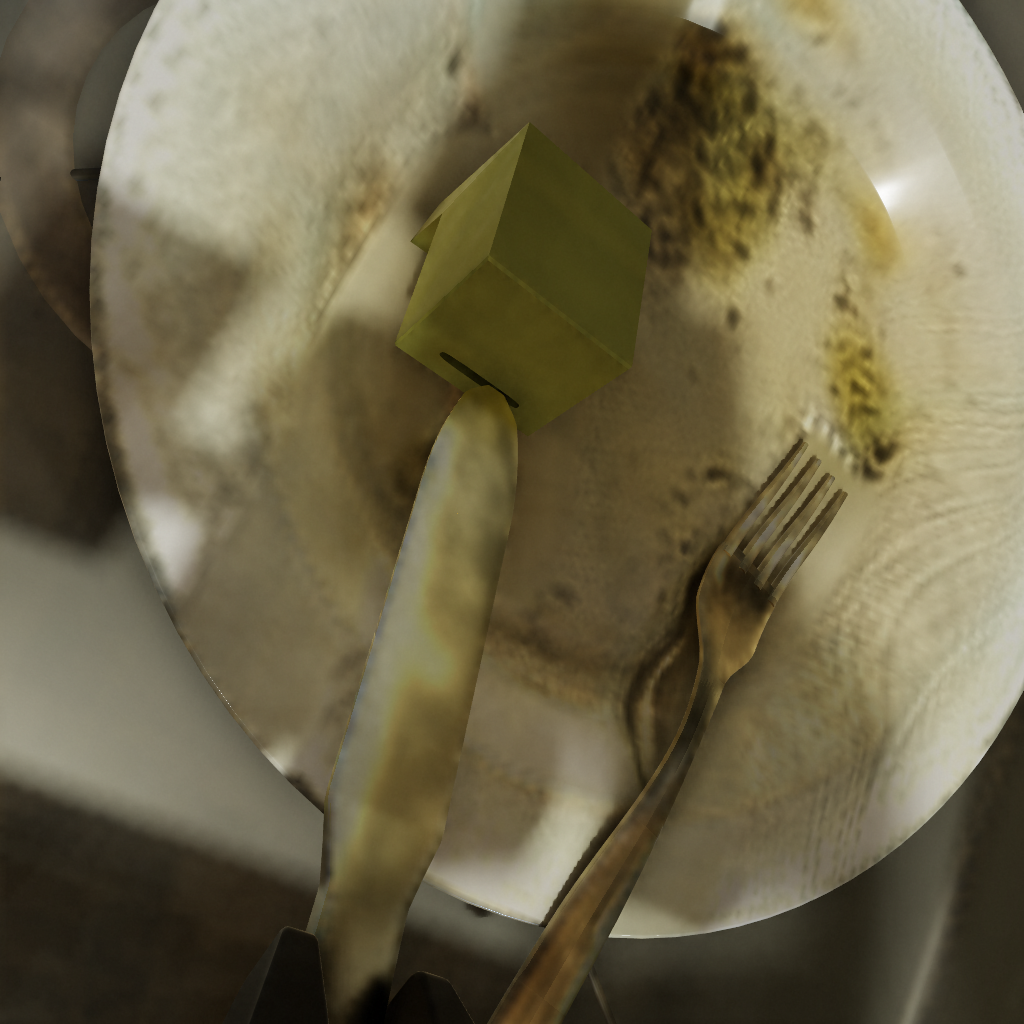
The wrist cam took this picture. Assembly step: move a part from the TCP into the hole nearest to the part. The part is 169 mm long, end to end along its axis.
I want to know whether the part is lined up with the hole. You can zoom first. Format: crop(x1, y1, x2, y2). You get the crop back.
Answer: crop(260, 250, 740, 730)
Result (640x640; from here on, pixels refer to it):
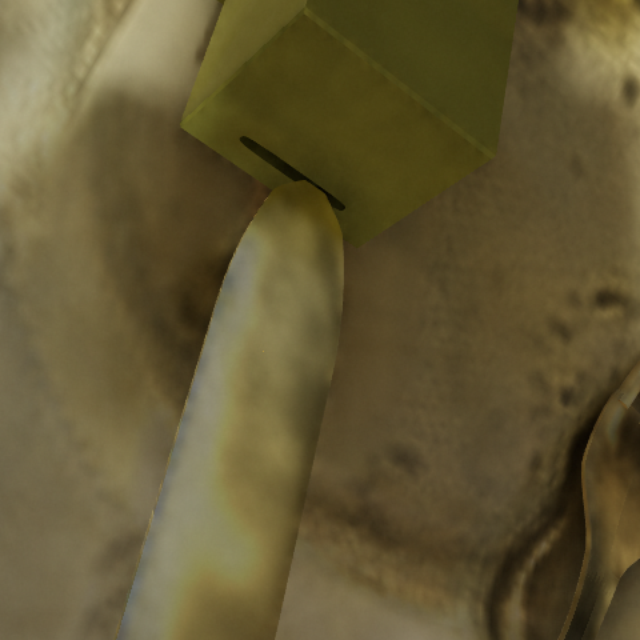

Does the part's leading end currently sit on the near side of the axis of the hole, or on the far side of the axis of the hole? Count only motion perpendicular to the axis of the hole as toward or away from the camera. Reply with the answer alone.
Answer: Near side

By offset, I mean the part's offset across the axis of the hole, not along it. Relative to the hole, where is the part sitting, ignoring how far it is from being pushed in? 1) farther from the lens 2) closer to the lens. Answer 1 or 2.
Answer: 2

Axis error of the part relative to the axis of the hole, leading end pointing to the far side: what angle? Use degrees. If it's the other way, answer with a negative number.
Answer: 1.3

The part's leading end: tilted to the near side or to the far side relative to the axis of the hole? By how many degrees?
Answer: Far side, 1.3°
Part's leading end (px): (315, 188)
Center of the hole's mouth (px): (293, 174)
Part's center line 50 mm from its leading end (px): (227, 509)
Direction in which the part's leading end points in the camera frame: [0.18, -0.78, 0.59]
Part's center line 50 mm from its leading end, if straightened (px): (229, 514)
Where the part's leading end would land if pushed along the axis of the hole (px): (324, 151)
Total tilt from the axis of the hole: 1.3°
